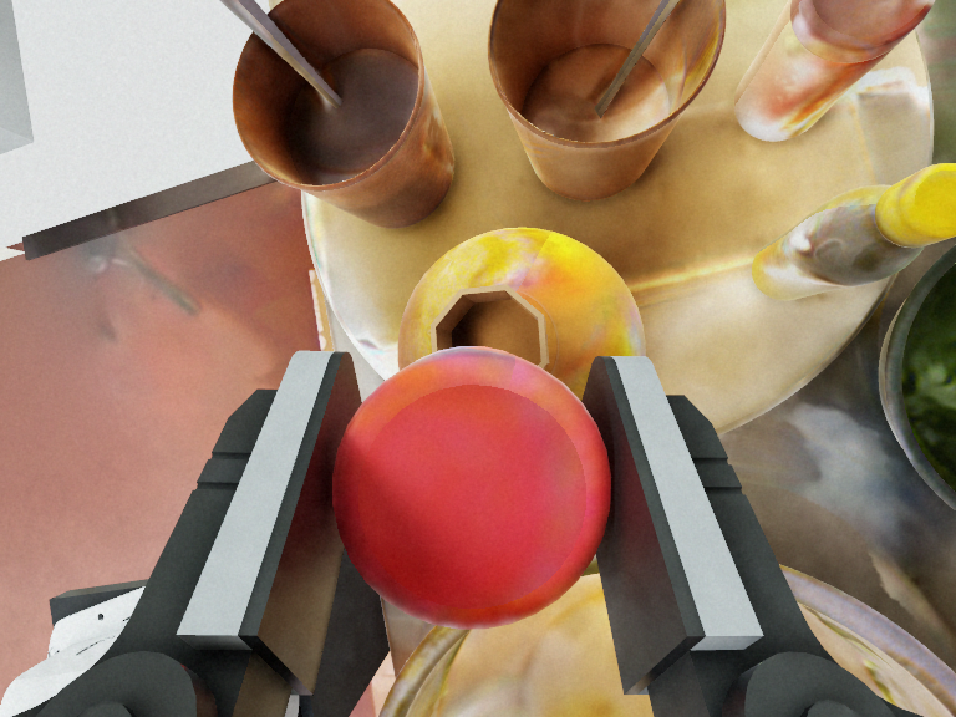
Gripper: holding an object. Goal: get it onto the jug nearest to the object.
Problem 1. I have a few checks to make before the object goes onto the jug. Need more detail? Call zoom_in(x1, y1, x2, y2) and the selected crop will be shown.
zoom_in(170, 220, 650, 700)
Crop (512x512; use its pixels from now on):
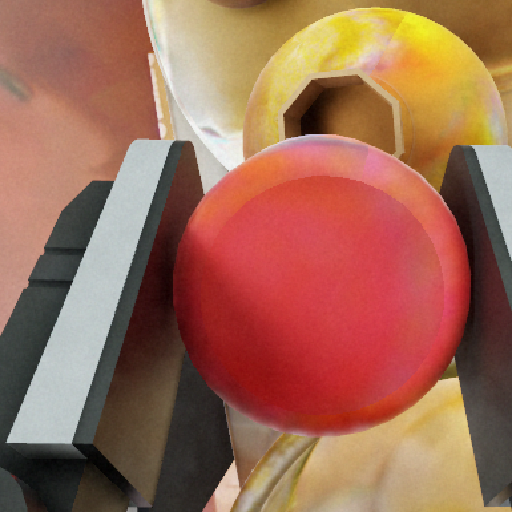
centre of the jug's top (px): (338, 132)
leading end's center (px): (321, 247)
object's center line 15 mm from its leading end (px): (322, 277)
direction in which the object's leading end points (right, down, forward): [-0.03, -0.06, 1.00]
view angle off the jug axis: 10.1 degrees

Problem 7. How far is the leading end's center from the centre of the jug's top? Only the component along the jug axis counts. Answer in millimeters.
Can't tell exactly when looking along the axis: probably 30 to 42 mm. A side view would settle it.
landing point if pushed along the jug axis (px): (352, 218)
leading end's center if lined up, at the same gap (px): (301, 123)
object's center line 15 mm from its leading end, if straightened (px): (297, 268)

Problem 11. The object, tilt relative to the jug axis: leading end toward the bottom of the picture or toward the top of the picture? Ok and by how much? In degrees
4.1 degrees up

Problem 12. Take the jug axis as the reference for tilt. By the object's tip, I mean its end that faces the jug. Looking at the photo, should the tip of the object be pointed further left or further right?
It should be pointed further right.

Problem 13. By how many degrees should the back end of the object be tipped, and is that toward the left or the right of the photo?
12.5°, toward the left.

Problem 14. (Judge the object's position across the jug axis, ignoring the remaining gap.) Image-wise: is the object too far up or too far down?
Too far down
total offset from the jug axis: 20 mm
